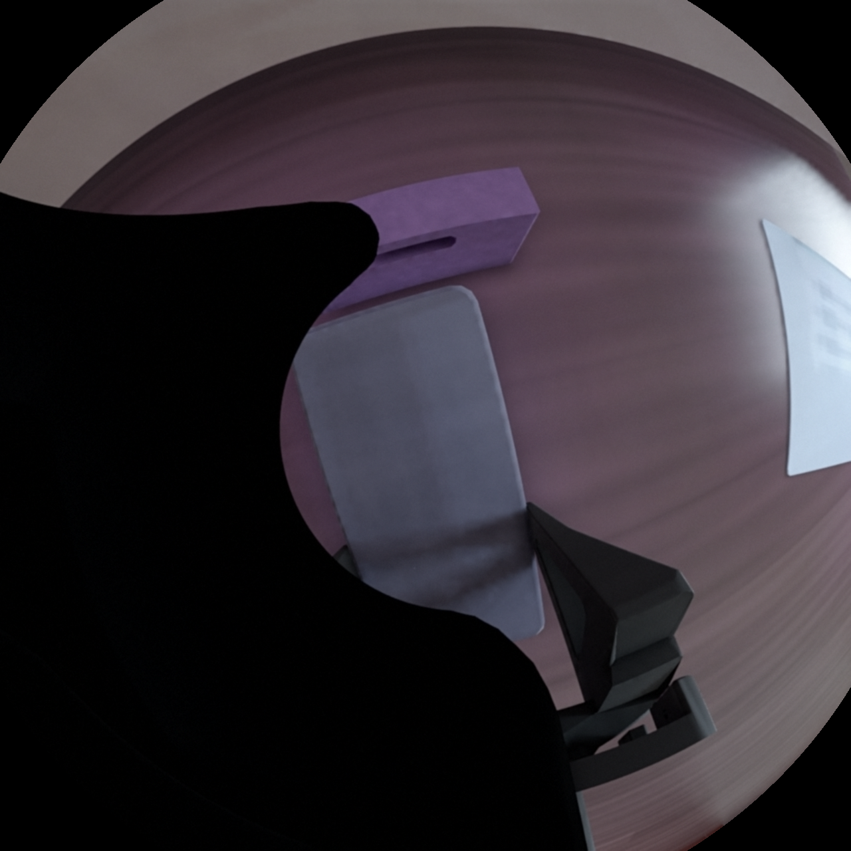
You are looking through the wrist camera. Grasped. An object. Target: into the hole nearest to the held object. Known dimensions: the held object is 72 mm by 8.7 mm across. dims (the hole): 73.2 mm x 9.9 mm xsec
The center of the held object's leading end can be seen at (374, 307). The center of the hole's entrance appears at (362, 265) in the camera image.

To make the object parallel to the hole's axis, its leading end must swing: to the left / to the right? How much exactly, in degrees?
Left, 1°
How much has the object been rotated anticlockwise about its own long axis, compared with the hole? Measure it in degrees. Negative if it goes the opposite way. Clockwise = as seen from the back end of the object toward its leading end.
5
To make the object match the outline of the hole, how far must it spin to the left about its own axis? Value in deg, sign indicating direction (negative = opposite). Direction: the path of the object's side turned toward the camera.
-5
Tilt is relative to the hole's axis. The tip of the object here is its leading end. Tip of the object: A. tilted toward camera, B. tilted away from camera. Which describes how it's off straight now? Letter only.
A
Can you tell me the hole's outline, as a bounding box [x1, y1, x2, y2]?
[273, 237, 456, 298]
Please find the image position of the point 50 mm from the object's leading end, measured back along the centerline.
(409, 440)
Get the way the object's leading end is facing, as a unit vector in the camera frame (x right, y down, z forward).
[-0.26, -0.96, -0.12]
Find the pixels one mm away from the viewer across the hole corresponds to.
1.1
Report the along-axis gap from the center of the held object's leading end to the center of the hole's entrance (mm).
18.2 mm
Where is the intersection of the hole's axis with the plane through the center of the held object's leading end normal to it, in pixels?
(373, 308)
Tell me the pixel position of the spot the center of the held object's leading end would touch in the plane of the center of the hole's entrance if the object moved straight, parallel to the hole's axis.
(362, 265)
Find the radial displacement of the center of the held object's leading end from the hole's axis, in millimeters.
0.3 mm
